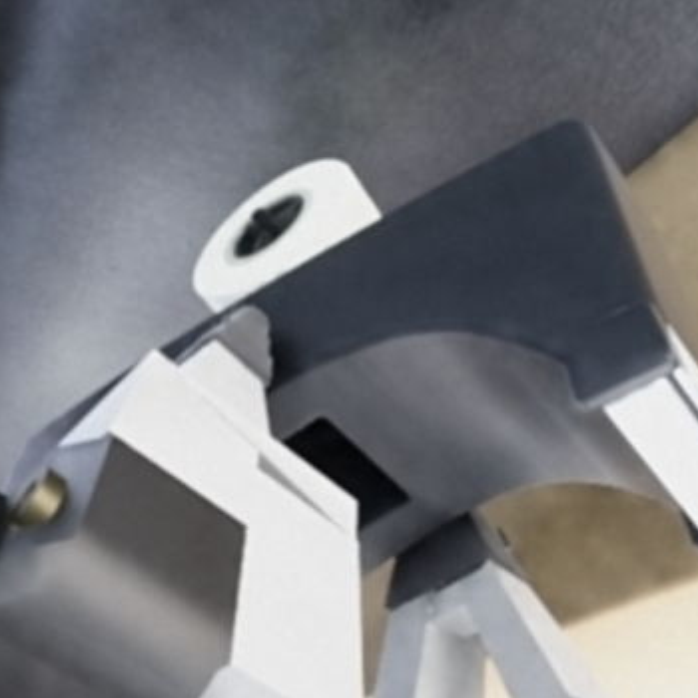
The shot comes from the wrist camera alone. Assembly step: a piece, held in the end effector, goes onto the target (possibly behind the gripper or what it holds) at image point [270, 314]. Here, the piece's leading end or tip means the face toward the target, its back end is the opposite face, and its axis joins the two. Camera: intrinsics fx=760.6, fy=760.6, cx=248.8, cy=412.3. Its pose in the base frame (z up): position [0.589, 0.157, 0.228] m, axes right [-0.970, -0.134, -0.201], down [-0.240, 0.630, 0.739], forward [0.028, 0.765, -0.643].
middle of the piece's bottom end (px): (294, 381)
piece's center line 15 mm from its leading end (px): (287, 426)
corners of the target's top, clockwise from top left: (225, 298), (270, 276), (315, 330), (270, 348)
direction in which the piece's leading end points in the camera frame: [0.14, -0.67, 0.73]
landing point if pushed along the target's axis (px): (308, 317)
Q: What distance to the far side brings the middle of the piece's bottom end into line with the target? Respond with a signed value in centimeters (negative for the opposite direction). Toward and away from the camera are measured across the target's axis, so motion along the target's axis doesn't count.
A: 0.22
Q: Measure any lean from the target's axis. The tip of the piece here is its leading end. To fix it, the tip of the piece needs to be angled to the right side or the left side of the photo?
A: It needs to be angled to the right side.
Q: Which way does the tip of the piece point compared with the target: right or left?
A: Left
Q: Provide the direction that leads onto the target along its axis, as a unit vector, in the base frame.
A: [0.00, 0.00, -1.00]
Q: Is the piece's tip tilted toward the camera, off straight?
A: No.
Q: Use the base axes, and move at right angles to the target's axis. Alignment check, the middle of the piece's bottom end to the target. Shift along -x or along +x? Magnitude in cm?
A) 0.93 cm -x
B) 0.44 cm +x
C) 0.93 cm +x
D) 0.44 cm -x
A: C
